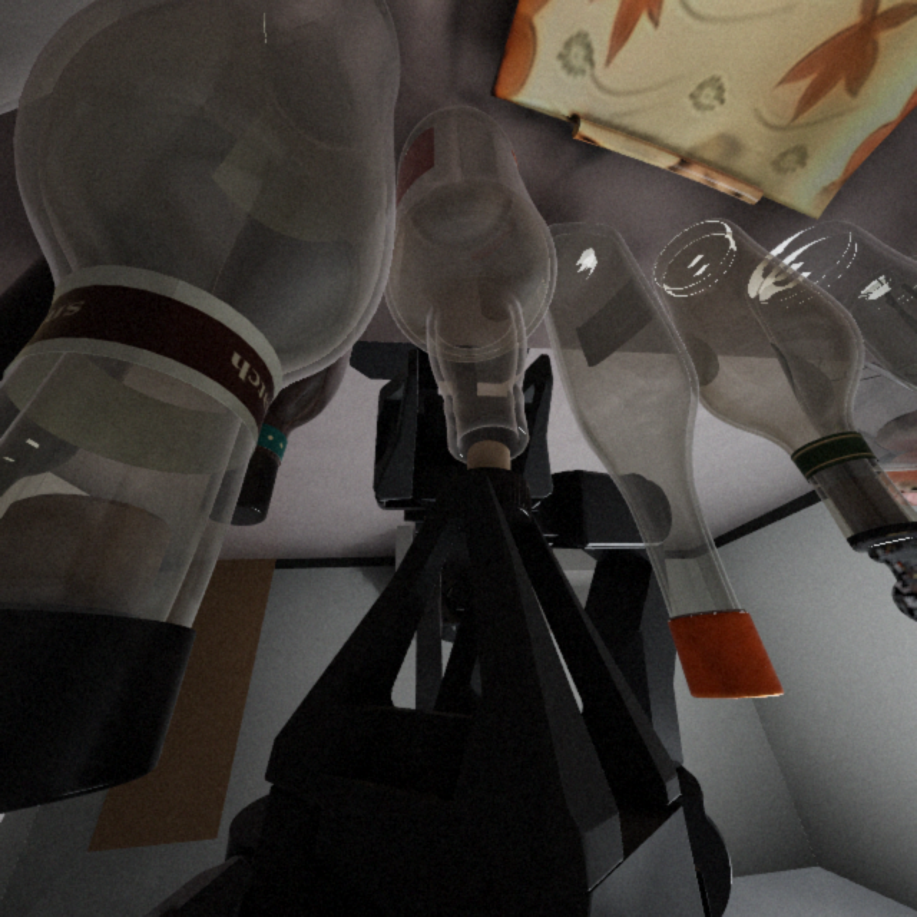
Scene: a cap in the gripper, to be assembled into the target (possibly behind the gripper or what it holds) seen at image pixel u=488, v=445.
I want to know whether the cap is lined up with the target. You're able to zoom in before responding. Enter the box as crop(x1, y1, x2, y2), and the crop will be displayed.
crop(420, 380, 570, 530)
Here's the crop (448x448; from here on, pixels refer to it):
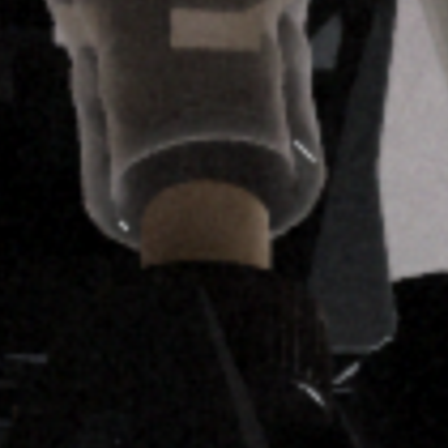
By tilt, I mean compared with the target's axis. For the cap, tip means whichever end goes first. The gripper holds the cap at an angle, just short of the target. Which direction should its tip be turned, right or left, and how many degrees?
Left, 6 degrees
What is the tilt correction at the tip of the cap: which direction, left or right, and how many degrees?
Left, 6°
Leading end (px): (205, 214)
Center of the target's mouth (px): (204, 195)
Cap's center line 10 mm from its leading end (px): (204, 284)
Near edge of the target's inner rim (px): (198, 140)
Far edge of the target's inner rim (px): (210, 242)
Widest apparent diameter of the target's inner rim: 186 px
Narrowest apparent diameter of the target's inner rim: 102 px
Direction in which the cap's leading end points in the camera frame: [0.06, -0.83, 0.55]
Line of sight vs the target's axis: 57°
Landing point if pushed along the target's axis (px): (203, 195)
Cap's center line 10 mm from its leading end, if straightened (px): (213, 285)
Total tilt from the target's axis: 7°
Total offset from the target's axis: 0.2 mm
